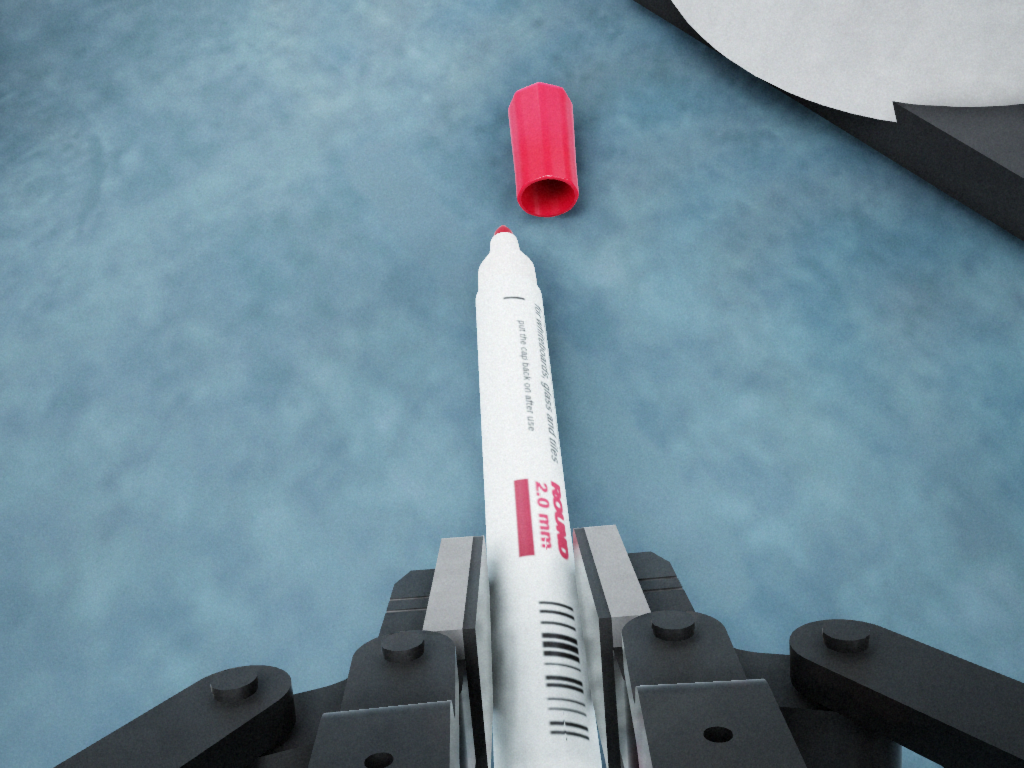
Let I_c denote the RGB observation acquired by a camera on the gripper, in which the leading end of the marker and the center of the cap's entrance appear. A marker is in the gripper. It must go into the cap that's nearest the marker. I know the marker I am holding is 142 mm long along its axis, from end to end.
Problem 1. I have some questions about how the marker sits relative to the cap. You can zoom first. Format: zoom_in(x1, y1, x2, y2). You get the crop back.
zoom_in(340, 50, 640, 350)
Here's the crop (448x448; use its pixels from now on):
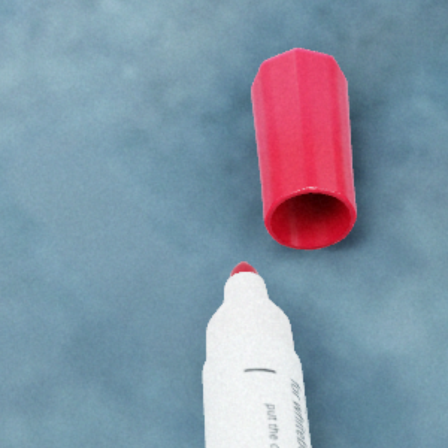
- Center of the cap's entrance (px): (310, 220)
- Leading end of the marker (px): (243, 265)
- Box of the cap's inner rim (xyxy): [270, 192, 350, 247]
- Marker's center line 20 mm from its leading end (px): (249, 345)
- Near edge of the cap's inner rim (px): (309, 192)
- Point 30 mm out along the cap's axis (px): (323, 368)
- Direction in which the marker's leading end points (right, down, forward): [-0.06, -0.71, 0.70]
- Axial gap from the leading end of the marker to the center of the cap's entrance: 12.3 mm
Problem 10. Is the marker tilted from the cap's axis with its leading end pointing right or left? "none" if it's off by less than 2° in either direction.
none
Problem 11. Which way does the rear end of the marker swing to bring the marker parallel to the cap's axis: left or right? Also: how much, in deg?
1° left
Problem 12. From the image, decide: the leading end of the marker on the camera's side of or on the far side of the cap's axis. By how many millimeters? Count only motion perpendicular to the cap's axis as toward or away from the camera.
4.7 mm to the camera's side
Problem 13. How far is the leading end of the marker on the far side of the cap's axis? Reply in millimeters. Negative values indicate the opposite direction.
-4.7
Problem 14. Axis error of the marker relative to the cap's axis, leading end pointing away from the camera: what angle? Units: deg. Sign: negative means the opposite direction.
14
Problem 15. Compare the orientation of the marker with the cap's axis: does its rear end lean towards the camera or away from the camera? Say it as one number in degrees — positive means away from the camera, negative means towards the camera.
-14
